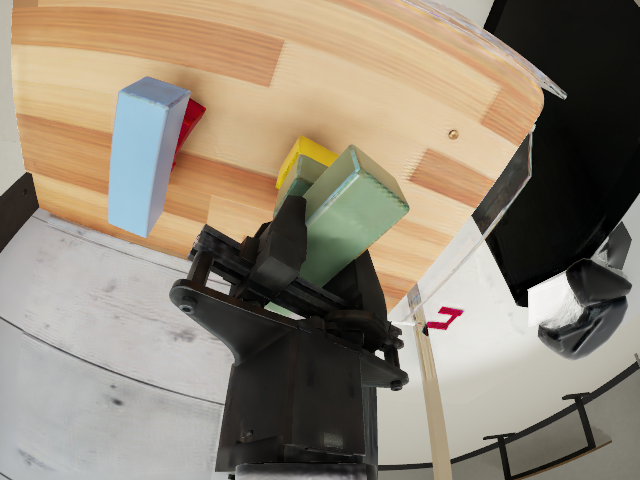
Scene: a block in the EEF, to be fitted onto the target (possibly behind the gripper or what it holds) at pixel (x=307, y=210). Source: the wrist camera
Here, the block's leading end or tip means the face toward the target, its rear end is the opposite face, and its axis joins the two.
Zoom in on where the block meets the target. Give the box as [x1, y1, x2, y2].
[200, 100, 420, 320]
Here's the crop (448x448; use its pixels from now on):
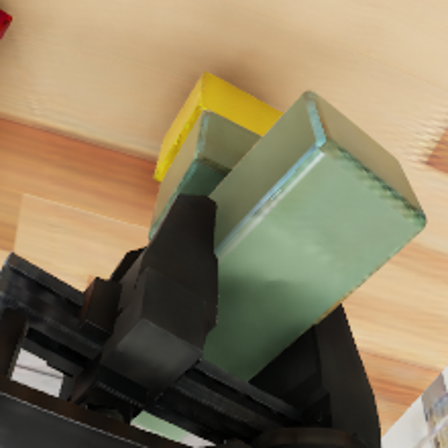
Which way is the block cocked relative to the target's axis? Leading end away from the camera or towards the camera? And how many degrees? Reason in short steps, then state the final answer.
Leading end at [235, 248]
20 mm back along its center line: [238, 298]
If it were straight, that would be at [233, 302]
The difference has a component of 4.3 px towards the camera
At about 3.24 px/mm, that's 4.3 / 3.24 = 1.3 mm
Its rear end leans asin(1.3 / 20) = 4° that way, so its leading end points away from the camera
Final answer: away, 4°
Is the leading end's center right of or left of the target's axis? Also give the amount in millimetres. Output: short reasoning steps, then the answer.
Leading end at [235, 248], target at [219, 224]
Gap along the axis ≈ 5.8 mm
Pushed straight on, it lands at [236, 234]
Its miss has a component of 17.1 px right
Scale that way ≈ 3.89 px/mm
Offset = 17.1 / 3.89 = 4.4 mm
Final answer: right, 4.4 mm
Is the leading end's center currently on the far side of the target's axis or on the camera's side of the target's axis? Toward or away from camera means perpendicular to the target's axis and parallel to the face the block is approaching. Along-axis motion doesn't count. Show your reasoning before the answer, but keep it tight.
Leading end at [235, 248], target at [219, 224]
Gap along the axis ≈ 5.8 mm
Pushed straight on, it lands at [236, 234]
Its miss has a component of 9.0 px away from the camera
Scale that way ≈ 3.13 px/mm
Offset = 9.0 / 3.13 = 2.9 mm
Final answer: far side
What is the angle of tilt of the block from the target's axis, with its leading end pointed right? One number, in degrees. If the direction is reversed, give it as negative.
-3
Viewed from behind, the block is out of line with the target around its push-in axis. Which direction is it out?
Clockwise
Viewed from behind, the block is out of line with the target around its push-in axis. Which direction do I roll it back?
Counterclockwise
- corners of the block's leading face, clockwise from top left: [307, 83], [400, 160], [182, 371], [94, 324]
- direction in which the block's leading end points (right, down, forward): [-0.04, -0.61, 0.79]
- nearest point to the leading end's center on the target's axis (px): [218, 237]
